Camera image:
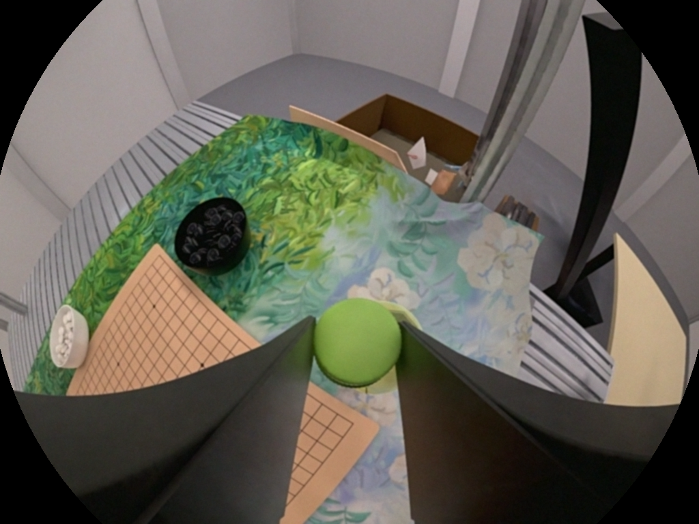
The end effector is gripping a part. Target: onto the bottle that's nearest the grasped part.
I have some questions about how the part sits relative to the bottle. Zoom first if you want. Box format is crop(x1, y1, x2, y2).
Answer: crop(220, 270, 450, 500)
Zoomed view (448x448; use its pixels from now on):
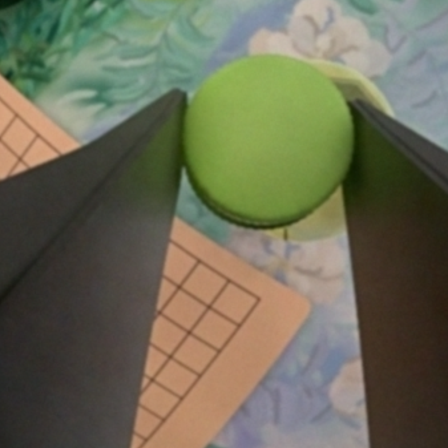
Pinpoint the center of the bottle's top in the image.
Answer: (335, 126)
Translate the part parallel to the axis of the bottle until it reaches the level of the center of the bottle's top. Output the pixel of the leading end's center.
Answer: (260, 157)
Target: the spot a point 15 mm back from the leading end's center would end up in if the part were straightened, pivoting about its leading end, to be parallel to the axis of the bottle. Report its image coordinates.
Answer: (266, 141)
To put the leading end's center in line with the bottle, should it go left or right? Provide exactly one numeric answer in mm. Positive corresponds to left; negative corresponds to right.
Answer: -18.4
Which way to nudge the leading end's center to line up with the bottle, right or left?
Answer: Right
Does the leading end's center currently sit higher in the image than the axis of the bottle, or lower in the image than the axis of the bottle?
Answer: Lower
